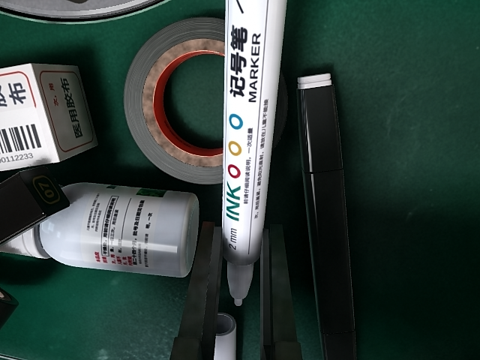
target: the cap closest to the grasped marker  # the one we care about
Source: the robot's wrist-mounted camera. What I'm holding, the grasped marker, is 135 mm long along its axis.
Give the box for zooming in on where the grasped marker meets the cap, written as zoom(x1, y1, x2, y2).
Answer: zoom(180, 210, 330, 360)
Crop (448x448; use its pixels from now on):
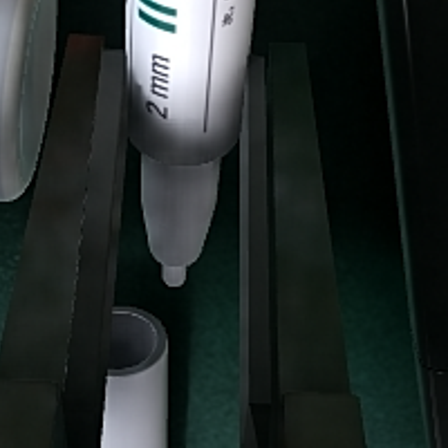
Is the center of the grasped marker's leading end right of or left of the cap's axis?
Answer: right
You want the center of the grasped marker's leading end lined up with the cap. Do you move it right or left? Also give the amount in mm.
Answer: 8 mm left
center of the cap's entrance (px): (119, 339)
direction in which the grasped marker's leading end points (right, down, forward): [-0.04, 0.81, 0.59]
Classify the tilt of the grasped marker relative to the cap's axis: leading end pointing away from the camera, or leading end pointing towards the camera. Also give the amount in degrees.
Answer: 12.0° away
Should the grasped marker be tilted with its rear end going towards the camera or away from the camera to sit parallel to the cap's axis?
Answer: away
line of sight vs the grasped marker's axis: 36.0°
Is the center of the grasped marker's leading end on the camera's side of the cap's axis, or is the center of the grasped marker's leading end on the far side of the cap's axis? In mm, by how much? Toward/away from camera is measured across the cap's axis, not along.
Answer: 6 mm to the camera's side
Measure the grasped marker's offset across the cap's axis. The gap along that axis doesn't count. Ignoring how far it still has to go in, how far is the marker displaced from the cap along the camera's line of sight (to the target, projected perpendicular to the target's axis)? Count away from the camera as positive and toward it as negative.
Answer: -6 mm
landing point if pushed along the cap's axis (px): (174, 367)
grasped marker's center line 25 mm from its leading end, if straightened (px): (172, 135)
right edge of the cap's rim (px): (155, 338)
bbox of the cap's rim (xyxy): [82, 313, 155, 368]
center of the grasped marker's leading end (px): (173, 282)
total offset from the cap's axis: 10 mm
